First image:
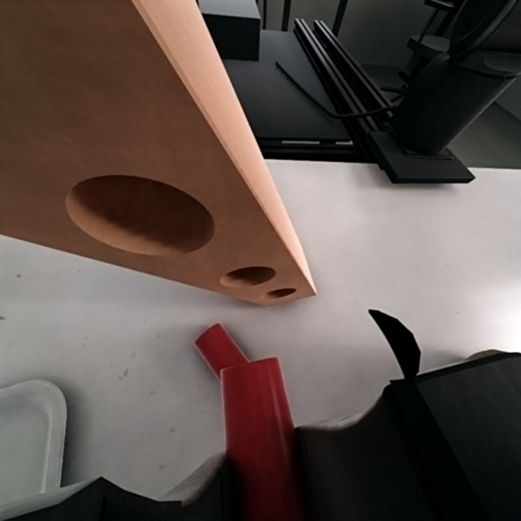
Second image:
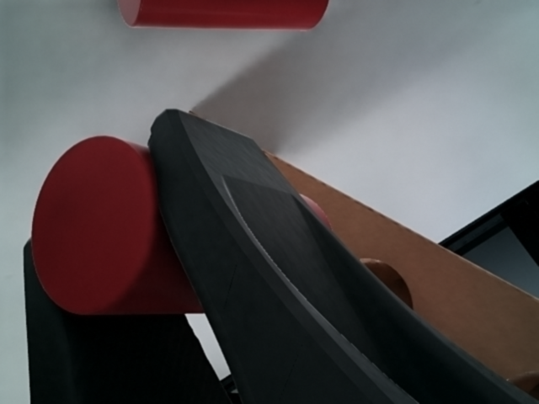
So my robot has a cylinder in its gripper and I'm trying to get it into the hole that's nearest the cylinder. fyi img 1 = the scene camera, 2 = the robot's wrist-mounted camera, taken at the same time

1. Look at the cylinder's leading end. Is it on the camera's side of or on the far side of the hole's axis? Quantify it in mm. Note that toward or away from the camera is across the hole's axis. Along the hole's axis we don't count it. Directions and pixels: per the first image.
7.1 mm to the far side
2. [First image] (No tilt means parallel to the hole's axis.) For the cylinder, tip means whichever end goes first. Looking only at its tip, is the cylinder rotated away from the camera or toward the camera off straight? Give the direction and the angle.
Away from the camera, 6.6°
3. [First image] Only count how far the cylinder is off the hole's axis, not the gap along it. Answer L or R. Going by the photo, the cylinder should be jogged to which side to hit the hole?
R
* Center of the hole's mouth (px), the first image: [248, 278]
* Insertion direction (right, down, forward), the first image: [-0.17, -0.89, 0.42]
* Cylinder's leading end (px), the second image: [282, 251]
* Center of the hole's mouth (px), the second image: [361, 312]
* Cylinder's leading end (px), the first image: [250, 362]
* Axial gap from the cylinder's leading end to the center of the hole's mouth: 34.1 mm
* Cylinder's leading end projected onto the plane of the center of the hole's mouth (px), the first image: [240, 284]
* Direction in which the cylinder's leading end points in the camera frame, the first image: [-0.20, -0.83, 0.52]
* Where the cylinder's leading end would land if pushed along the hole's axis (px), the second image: [362, 277]
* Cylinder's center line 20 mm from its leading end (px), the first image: [259, 428]
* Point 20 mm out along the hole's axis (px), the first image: [255, 323]
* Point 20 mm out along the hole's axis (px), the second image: [318, 302]
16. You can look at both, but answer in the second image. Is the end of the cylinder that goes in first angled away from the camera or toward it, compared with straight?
away
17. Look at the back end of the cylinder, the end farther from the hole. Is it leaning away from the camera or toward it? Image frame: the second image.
Toward it
